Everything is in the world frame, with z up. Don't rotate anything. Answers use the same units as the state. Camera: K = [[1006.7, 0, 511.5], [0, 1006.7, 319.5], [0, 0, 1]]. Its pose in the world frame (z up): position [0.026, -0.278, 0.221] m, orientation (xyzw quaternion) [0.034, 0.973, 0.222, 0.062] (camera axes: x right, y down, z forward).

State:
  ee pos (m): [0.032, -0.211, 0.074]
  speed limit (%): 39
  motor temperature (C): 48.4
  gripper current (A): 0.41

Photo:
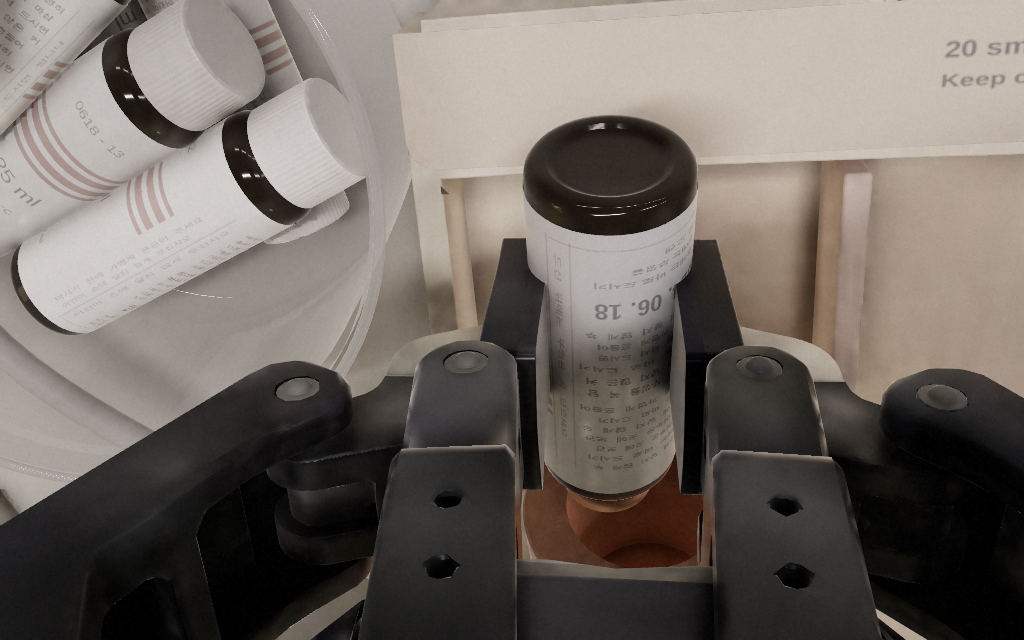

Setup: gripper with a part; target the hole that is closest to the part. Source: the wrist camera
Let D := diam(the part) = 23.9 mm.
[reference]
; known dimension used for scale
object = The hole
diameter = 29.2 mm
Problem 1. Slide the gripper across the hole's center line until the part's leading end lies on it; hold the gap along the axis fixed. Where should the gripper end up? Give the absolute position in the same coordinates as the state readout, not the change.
[0.026, -0.211, 0.074]
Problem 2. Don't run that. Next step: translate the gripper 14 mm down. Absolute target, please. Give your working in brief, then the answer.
Now at [0.032, -0.211, 0.074]
Move by [0.000, 0.000, -0.014]
x: 0.032 + 0.000 = 0.032
y: -0.211 + 0.000 = -0.211
z: 0.074 - 0.014 = 0.060
Answer: [0.032, -0.211, 0.060]
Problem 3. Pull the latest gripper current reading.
0.41 A
